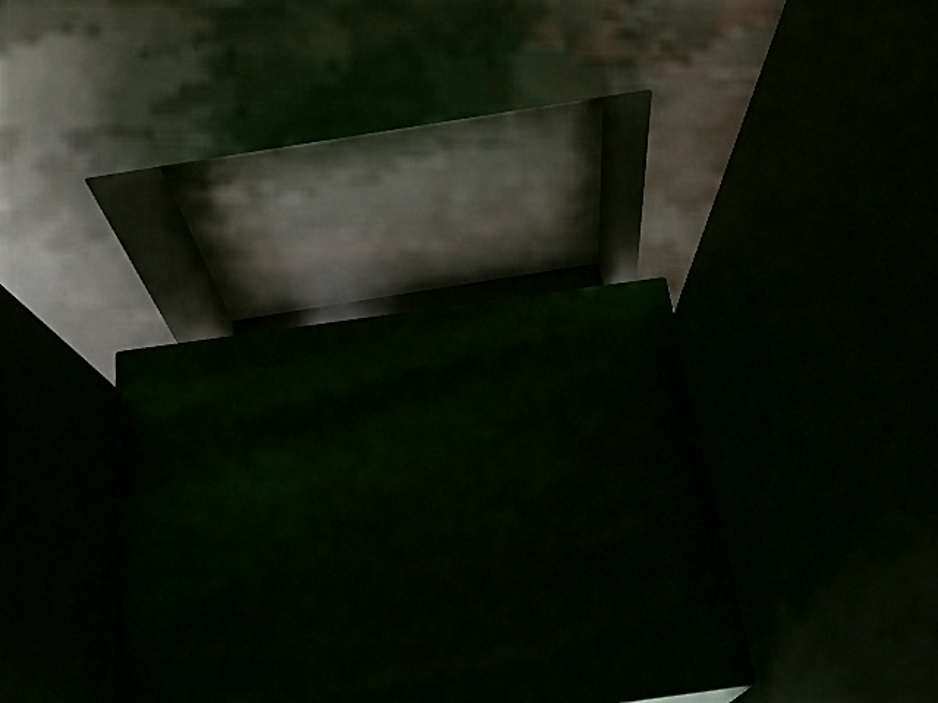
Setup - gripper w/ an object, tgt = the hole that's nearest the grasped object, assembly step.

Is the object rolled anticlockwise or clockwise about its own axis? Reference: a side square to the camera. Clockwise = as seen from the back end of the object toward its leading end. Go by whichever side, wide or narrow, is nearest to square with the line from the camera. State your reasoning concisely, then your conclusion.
Across its leading end, its midline runs from [194, 443] to [641, 382]
Square to the camera, that would run from [191, 439] to [640, 387]
So it's rolled about 3° anticlockwise
So: anticlockwise
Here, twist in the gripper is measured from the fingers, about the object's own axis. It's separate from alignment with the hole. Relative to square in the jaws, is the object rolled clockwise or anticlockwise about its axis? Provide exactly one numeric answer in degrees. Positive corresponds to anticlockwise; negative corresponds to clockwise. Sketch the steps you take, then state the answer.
Across its leading end, its midline runs from [194, 443] to [641, 382]
Square in the fingers, that would run from [194, 444] to [641, 382]
So it's rolled about 0°
So: 0
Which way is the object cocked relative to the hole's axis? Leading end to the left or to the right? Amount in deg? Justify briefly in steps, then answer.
Leading end at [417, 413]
20 mm back along its center line: [446, 662]
If it were straight, that would be at [448, 652]
The difference has a component of 3.4 px to the left
At about 13.64 px/mm, that's 3.4 / 13.64 = 0.2 mm
Its back end leans asin(0.2 / 20) = 1° that way, so its leading end points to the right
So: 1° right
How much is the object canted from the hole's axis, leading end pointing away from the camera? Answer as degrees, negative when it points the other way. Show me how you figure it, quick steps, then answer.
If it were straight, the object would be seen about 61° from end-on
It's seen about 69° from end-on
Its back end leans 69 - 61 = 8° further from the camera, so its leading end points nearer to the camera
So: -8
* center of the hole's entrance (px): [406, 300]
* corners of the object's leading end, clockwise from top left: [113, 350], [666, 274], [624, 456], [248, 507]
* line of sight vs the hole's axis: 55°
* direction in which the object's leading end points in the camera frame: [-0.12, -0.91, 0.40]
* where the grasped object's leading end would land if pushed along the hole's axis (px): [403, 299]
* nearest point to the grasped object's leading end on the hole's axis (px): [420, 414]
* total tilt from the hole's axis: 8°
